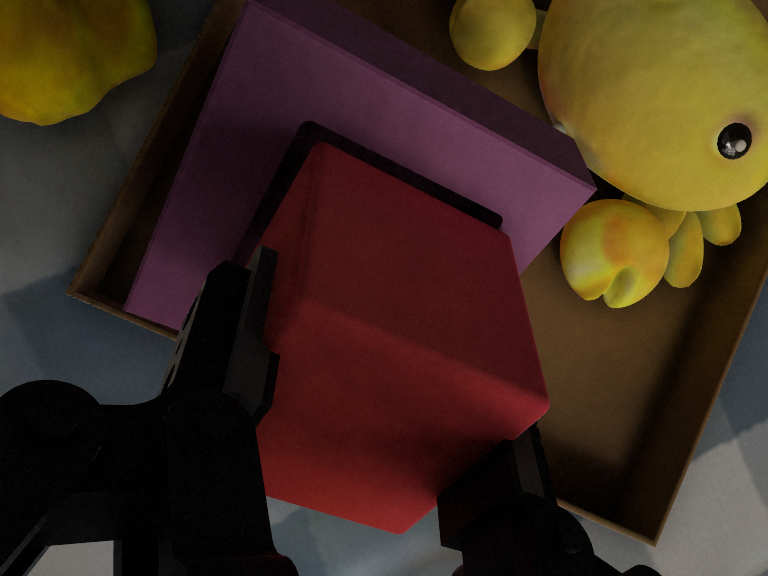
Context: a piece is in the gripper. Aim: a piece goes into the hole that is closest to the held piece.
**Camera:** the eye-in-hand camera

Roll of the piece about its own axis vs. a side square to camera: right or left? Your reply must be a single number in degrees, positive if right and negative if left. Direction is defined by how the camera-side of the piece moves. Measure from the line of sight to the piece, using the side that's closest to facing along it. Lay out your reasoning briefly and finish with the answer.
Across its leading end, its midline runs from (268, 223) to (450, 304)
Square to the camera, that would run from (260, 263) to (467, 268)
So it's rolled about 28° right
Answer: 28
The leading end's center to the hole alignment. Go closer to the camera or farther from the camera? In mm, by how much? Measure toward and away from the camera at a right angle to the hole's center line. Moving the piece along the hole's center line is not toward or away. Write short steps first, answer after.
Leading end at (364, 265), hole at (356, 253)
Gap along the axis ≈ 2.7 mm
Pushed straight in, it lands at (364, 258)
Its miss has a component of 5.1 px farther from the camera
Scale that way ≈ 3.28 px/mm
Offset = 5.1 / 3.28 = 1.6 mm
Answer: Closer, 1.6 mm
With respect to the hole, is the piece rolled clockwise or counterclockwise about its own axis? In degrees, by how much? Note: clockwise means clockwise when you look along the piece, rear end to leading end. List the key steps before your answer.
Across its leading end, its midline runs from (268, 223) to (450, 304)
Matched to the hole, that would run from (267, 224) to (451, 302)
So it's rolled about 1° clockwise
Answer: Clockwise, 1°
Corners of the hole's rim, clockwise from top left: (304, 116), (507, 218), (394, 354), (218, 285)
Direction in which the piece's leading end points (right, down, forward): [-0.01, -0.65, 0.76]
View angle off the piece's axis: 39°
